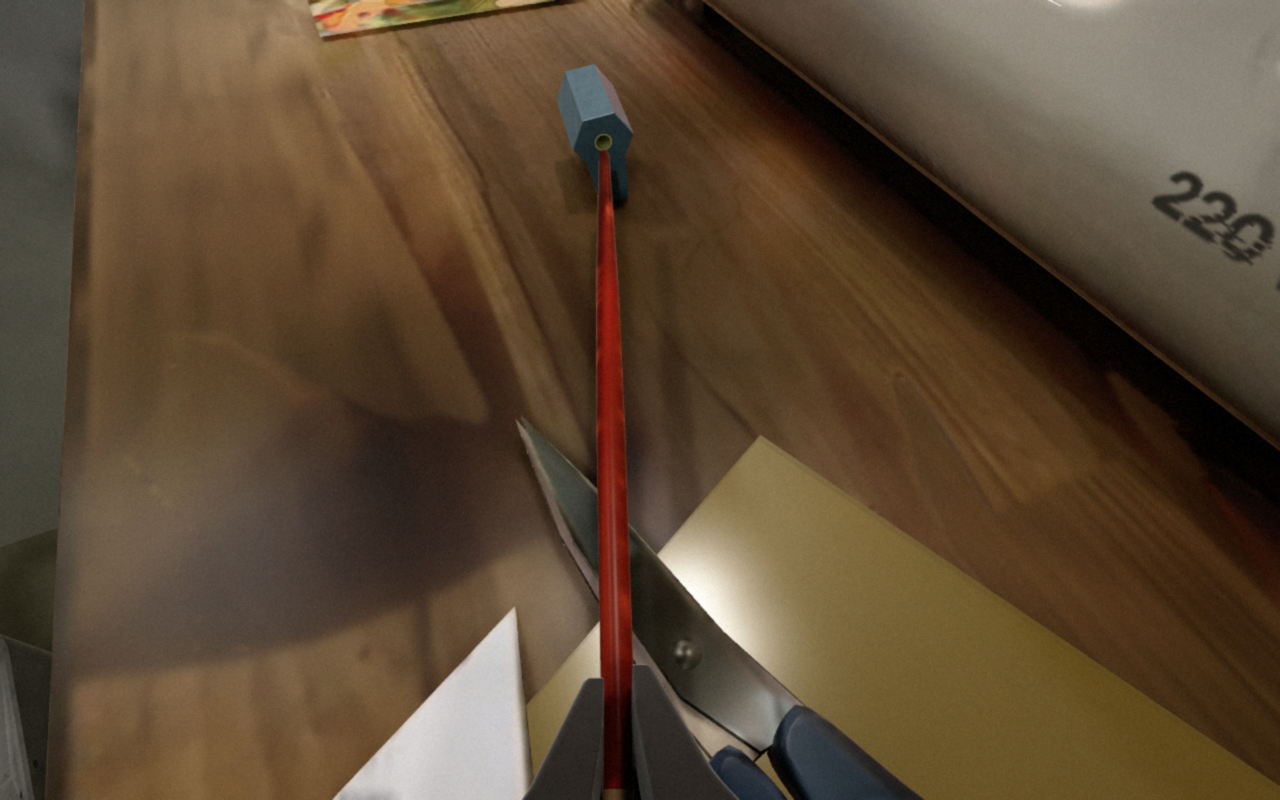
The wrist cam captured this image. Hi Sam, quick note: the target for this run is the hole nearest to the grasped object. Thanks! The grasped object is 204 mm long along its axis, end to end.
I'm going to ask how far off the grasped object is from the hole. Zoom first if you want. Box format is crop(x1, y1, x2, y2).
crop(560, 90, 670, 200)
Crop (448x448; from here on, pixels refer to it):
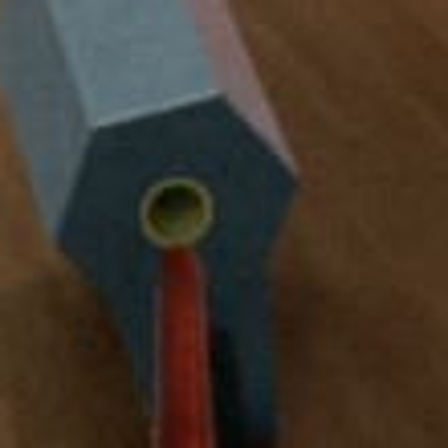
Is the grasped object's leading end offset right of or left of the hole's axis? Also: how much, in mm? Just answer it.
1.1 mm left
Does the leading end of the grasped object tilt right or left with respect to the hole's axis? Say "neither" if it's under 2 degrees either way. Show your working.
Leading end at [179, 258]
10 mm back along its center line: [179, 333]
If it were straight, that would be at [205, 330]
The difference has a component of 25.3 px left
At about 12.79 px/mm, that's 25.3 / 12.79 = 2.0 mm
Its back end leans asin(2.0 / 10) = 12° that way, so its leading end points right
Answer: Right
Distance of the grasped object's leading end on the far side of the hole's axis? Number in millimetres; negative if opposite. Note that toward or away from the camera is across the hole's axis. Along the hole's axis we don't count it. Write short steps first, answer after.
Leading end at [179, 258], hole at [176, 213]
Gap along the axis ≈ 10.4 mm
Pushed straight in, it lands at [152, 186]
Its miss has a component of 33.8 px towards the camera
Scale that way ≈ 10.83 px/mm
Offset = 33.8 / 10.83 = 3.1 mm
Answer: -3.1
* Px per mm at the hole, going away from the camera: 10.7
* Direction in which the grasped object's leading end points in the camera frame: [-0.04, -0.82, 0.58]
